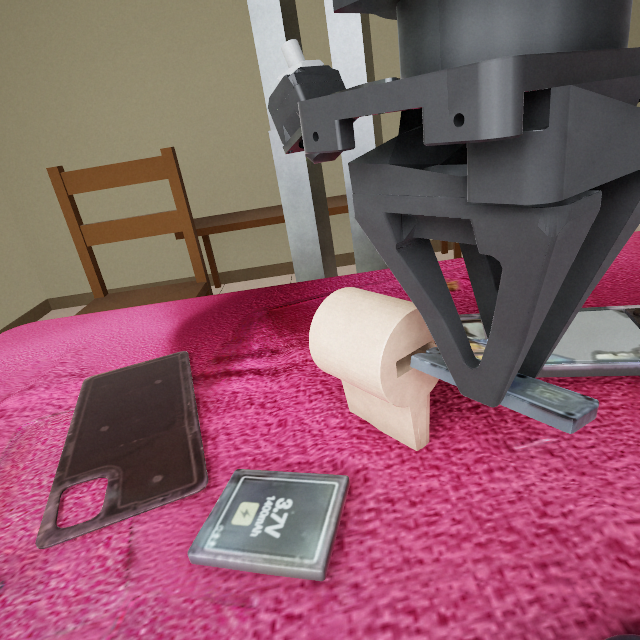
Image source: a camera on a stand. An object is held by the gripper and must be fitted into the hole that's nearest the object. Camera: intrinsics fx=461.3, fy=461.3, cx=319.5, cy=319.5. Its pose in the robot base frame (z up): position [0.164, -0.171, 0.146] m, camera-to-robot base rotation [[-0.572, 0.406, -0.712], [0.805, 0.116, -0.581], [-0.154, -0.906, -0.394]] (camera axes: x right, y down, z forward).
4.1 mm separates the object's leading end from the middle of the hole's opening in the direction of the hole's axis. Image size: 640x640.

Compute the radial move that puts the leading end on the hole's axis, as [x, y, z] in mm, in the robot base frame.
[-0.3, 0.1, -3.0]
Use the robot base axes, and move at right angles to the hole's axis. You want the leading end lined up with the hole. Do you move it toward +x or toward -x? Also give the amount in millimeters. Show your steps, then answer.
Move toward the bottom of the picture ≈ 2.2 mm, along [0.58, -0.16, -0.80]
Move away from the viewer ≈ 2.1 mm, along [-0.77, 0.22, -0.60]
x: 2.2 × 0.58 + 2.1 × -0.77 = -0.3 mm
Answer: -x, 0.3 mm
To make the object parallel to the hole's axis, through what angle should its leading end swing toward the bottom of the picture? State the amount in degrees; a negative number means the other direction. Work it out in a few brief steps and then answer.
Leading end at (423, 354)
50 mm back along its center line: (539, 398)
If it were straight, that would be at (540, 396)
The difference has a component of 2.3 px toward the bottom of the picture
At about 2.97 px/mm, that's 2.3 / 2.97 = 0.8 mm
Its rear end leans asin(0.8 / 50) = 1° that way, so its leading end points toward the top of the picture
Answer: +1
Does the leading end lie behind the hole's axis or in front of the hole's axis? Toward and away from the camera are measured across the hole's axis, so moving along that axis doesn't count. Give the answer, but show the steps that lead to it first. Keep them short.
Leading end at (423, 354), hole at (416, 357)
Gap along the axis ≈ 4.1 mm
Pushed straight in, it lands at (415, 351)
Its miss has a component of 2.9 px toward the viewer
Scale that way ≈ 1.42 px/mm
Offset = 2.9 / 1.42 = 2.0 mm
Answer: In front
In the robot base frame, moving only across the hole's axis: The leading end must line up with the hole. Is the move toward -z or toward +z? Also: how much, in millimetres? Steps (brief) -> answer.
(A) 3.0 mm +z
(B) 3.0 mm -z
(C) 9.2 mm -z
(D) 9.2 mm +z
Move toward the bottom of the picture ≈ 2.2 mm, along [0.58, -0.16, -0.80]
Move away from the viewer ≈ 2.1 mm, along [-0.77, 0.22, -0.60]
z: 2.2 × -0.8 + 2.1 × -0.6 = -3.0 mm
Answer: B
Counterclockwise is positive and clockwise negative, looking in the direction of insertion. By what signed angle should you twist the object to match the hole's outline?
+13°
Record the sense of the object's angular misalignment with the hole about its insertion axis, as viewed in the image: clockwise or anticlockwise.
clockwise
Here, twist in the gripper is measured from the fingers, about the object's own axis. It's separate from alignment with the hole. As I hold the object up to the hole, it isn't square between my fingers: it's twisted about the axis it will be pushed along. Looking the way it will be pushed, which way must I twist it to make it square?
Counterclockwise
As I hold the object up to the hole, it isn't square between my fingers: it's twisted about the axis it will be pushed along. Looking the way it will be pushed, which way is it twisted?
Clockwise
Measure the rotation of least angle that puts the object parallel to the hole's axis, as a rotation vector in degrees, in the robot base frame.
[1, 0, 0]
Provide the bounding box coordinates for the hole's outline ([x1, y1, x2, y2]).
[396, 340, 435, 378]
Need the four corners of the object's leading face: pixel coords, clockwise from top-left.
(409, 353), (437, 345), (436, 355), (408, 364)
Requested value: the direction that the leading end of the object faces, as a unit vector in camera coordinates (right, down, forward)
[-0.62, -0.24, 0.75]
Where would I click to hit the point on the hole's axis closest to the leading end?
(424, 360)
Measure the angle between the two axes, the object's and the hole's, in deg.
1°
